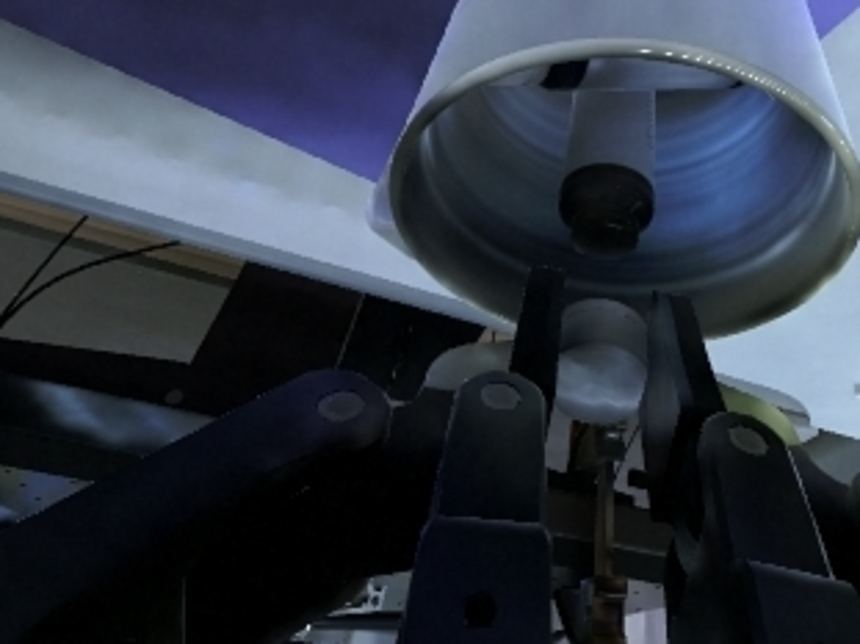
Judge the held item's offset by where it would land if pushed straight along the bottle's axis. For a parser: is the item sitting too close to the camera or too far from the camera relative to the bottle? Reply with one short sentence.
It is too far from the camera.
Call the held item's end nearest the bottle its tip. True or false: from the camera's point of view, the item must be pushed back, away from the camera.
False
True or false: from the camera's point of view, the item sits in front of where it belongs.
False
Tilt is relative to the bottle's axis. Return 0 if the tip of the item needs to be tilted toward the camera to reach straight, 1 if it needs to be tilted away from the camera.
0
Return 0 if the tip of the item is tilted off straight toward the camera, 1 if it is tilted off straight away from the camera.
1
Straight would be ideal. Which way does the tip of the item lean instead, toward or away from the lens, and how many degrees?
Away from the lens, 21°
